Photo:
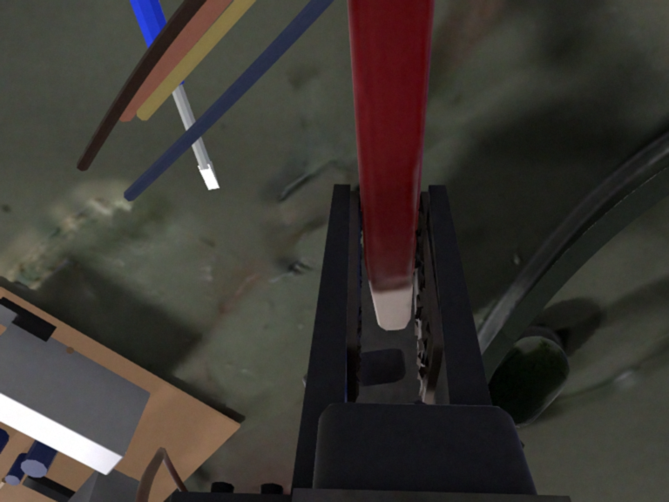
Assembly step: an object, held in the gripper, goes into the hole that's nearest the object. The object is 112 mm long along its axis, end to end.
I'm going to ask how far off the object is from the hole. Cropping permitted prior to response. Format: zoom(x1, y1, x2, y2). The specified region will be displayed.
zoom(230, 120, 540, 430)
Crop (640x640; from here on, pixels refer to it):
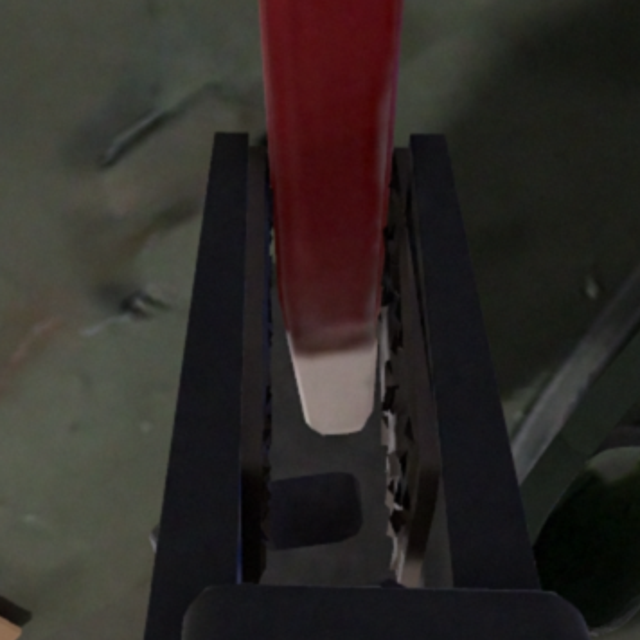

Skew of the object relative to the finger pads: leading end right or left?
right

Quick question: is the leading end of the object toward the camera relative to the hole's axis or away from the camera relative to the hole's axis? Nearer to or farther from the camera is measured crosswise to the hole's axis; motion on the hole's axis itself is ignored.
toward

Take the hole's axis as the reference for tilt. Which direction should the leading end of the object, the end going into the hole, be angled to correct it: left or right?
right

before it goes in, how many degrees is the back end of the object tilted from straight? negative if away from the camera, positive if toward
+3°
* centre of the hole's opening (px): [306, 509]
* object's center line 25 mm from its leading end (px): [332, 254]
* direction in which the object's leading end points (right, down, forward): [0.07, 0.84, 0.53]
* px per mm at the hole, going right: 7.0
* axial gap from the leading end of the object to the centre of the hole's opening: 17 mm
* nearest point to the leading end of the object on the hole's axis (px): [283, 415]
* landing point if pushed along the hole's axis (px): [356, 507]
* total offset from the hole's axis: 7 mm
